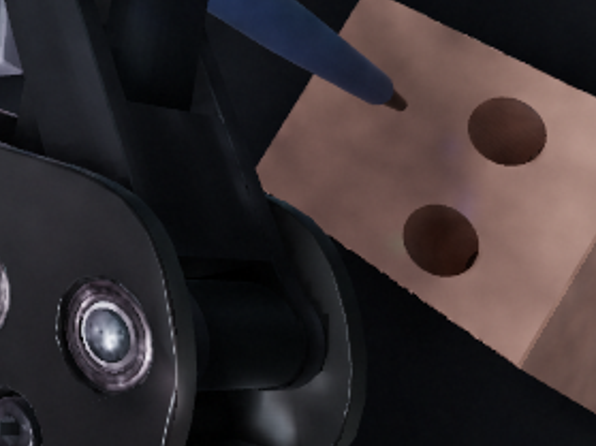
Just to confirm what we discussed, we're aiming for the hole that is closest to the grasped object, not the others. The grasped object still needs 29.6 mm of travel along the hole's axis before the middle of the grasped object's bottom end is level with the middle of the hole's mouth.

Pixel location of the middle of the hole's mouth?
(506,131)
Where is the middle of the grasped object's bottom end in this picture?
(399,103)
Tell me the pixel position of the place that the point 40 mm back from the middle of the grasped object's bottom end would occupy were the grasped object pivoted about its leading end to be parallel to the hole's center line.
(285,17)
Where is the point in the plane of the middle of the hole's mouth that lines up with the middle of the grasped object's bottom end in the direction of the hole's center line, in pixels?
(470,158)
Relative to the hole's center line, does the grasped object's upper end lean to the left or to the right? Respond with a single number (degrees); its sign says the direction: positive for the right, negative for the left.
-1
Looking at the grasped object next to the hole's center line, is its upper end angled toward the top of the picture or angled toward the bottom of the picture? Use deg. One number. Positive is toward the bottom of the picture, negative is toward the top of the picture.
1
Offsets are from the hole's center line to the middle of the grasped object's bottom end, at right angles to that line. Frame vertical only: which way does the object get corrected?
Toward the top
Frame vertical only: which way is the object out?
Toward the bottom
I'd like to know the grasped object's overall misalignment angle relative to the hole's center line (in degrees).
2°
